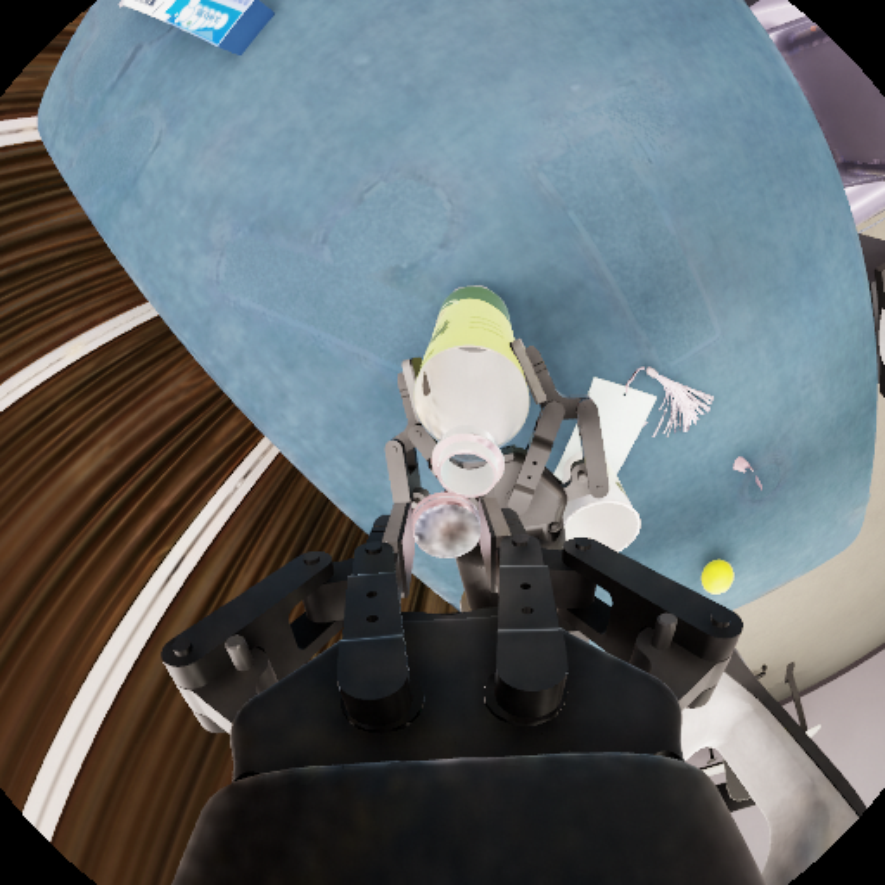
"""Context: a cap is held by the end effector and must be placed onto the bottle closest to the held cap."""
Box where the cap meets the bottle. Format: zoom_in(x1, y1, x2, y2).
zoom_in(350, 380, 530, 560)
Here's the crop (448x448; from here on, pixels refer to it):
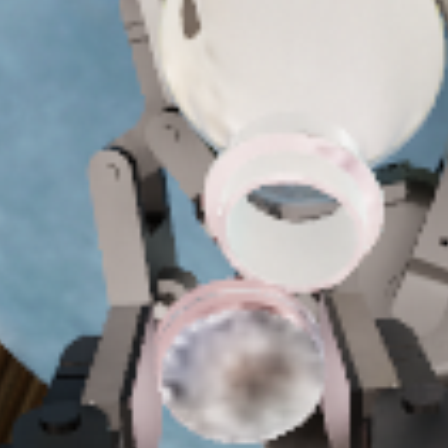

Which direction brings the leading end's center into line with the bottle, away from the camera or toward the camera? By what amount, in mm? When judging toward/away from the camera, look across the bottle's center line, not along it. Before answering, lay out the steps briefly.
Leading end at [238, 351], bottle at [291, 236]
Gap along the axis ≈ 10.7 mm
Pushed straight on, it lands at [247, 308]
Its miss has a component of 78.3 px away from the camera
Scale that way ≈ 4.43 px/mm
Offset = 78.3 / 4.43 = 17.7 mm
Final answer: 17.7 mm toward

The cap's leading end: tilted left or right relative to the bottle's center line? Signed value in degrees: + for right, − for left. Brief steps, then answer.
Leading end at [238, 351]
10 mm back along its center line: [239, 386]
If it were straight, that would be at [229, 395]
The difference has a component of 8.6 px right
At about 6.24 px/mm, that's 8.6 / 6.24 = 1.4 mm
Its rear end leans asin(1.4 / 10) = 8° that way, so its leading end points left
Final answer: -8

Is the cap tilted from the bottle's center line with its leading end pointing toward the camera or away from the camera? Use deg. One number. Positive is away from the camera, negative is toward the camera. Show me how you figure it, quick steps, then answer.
If it were straight, the cap would be seen about 46° from end-on
It's seen about 34° from end-on
Its rear end leans 46 - 34 = 12° toward the camera, so its leading end points away from the camera
Final answer: 12

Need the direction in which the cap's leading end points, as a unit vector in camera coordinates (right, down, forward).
[-0.01, -0.38, 0.93]

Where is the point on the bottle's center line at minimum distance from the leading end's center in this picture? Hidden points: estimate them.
[284, 279]
